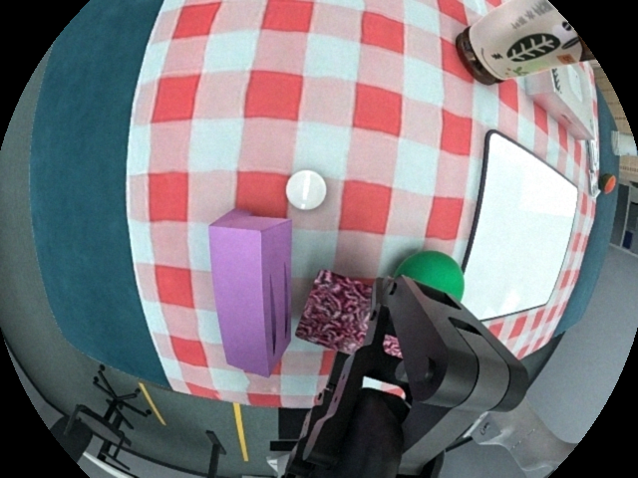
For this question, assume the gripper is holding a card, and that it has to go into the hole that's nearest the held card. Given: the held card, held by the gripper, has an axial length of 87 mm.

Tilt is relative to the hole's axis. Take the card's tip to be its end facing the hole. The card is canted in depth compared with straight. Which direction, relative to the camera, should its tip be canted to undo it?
Away from the camera
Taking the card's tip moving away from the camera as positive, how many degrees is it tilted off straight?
-14°
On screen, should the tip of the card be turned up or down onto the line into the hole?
down
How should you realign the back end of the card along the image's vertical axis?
Tilt it up
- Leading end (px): (306,304)
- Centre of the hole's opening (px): (286,301)
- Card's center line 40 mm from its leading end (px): (363,323)
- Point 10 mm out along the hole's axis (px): (300,303)
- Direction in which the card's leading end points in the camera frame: [-0.94, -0.35, 0.04]
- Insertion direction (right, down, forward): [-0.97, -0.10, 0.22]
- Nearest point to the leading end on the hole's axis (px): (305,304)
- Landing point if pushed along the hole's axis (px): (286,300)
